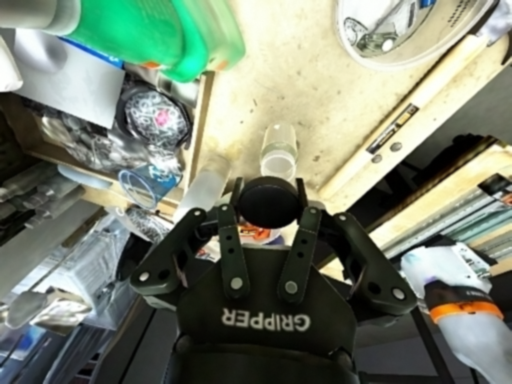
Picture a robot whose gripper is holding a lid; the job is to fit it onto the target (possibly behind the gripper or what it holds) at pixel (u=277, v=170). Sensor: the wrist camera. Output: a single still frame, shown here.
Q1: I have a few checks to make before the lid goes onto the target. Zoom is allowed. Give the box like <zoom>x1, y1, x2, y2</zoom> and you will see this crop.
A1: <zoom>180, 90, 350, 260</zoom>
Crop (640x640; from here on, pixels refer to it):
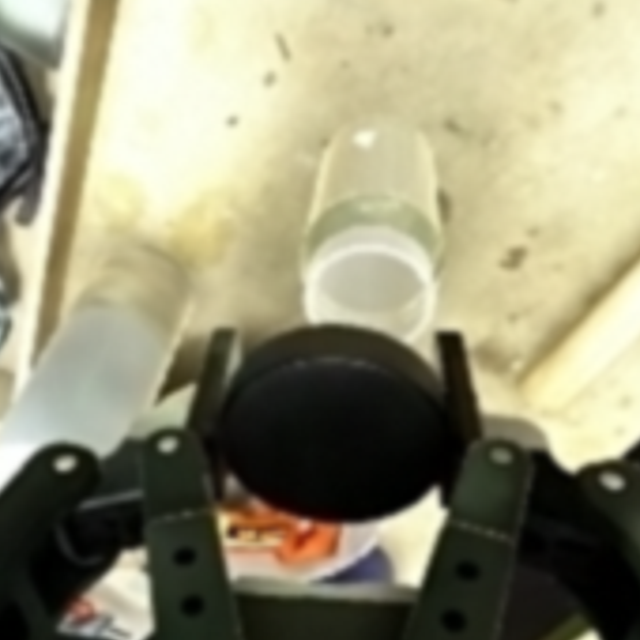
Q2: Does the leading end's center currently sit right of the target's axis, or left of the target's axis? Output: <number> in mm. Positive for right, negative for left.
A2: -6.2
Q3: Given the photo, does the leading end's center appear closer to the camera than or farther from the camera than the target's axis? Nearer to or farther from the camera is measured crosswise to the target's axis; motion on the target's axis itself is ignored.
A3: closer
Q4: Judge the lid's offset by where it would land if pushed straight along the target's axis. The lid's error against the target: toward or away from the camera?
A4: Toward
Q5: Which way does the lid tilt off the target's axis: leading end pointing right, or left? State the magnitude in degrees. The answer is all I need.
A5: 1° left
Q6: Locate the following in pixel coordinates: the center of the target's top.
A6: (368,302)
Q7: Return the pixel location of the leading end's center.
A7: (335,414)
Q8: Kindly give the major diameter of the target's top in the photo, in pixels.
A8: 131
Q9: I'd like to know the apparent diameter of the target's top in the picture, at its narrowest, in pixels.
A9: 109
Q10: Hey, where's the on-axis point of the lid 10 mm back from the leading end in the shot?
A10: (332,445)
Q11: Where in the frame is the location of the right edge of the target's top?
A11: (435,307)
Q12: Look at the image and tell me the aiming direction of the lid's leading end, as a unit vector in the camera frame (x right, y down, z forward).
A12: [0.11, -0.63, 0.77]
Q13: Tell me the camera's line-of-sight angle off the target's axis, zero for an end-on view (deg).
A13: 33
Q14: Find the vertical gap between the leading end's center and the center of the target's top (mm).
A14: 67.8
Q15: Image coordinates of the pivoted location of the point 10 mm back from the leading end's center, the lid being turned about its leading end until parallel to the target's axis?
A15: (332,446)
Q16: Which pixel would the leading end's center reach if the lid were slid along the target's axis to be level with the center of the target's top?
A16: (351,262)
